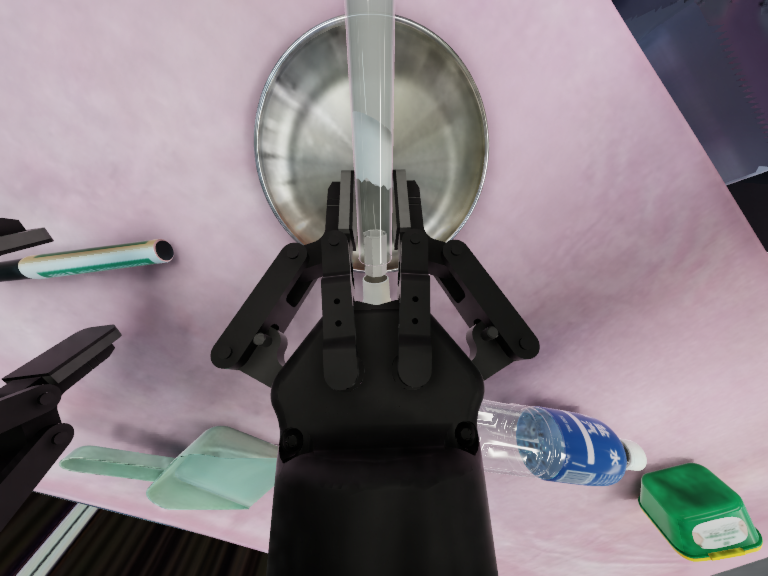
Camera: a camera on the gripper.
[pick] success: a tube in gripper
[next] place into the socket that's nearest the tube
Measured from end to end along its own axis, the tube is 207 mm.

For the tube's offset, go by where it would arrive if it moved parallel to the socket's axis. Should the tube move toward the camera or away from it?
away
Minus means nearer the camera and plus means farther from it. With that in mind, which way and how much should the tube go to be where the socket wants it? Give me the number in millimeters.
+6.8 mm
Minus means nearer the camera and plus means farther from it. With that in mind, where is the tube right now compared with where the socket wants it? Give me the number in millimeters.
-6.8 mm
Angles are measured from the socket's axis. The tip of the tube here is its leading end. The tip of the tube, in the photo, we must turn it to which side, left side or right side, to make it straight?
right
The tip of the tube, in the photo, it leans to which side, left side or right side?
left
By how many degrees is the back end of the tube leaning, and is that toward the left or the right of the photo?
2°, toward the right.
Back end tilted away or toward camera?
toward
